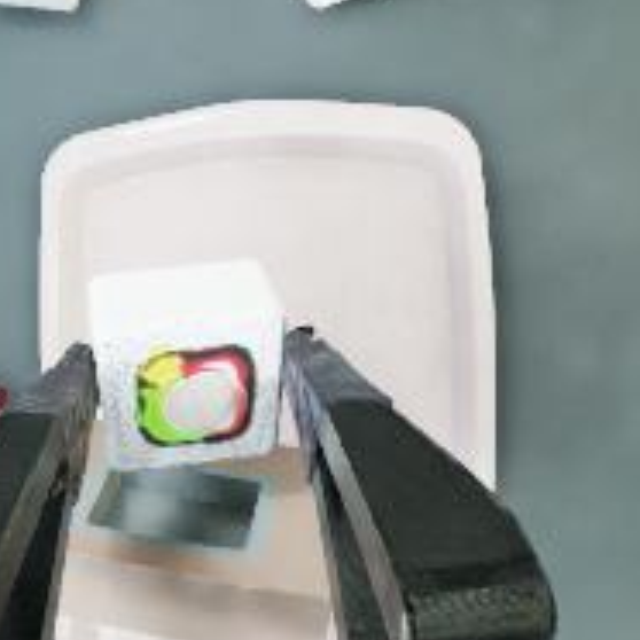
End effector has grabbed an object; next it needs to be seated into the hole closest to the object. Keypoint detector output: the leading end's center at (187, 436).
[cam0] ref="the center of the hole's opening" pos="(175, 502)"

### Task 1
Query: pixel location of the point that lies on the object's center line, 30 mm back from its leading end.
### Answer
(185, 325)
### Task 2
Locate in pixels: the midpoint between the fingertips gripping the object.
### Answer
(190, 343)
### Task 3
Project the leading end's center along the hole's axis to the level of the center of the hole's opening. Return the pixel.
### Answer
(189, 506)
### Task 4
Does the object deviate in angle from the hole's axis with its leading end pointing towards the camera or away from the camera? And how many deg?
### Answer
towards, 1 deg
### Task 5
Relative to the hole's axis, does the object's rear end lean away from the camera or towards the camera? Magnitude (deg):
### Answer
away, 1 deg
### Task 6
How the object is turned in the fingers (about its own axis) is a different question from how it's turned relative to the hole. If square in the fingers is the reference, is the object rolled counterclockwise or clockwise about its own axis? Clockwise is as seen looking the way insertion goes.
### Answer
counterclockwise
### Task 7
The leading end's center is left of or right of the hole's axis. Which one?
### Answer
right
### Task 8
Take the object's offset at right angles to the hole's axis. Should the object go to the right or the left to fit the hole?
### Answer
It should go to the left.
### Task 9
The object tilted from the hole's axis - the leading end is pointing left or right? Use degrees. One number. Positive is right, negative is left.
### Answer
0
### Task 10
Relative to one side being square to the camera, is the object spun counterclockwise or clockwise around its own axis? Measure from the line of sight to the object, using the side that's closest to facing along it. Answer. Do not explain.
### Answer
counterclockwise
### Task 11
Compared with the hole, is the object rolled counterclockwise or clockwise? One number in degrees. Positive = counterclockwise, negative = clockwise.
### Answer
23
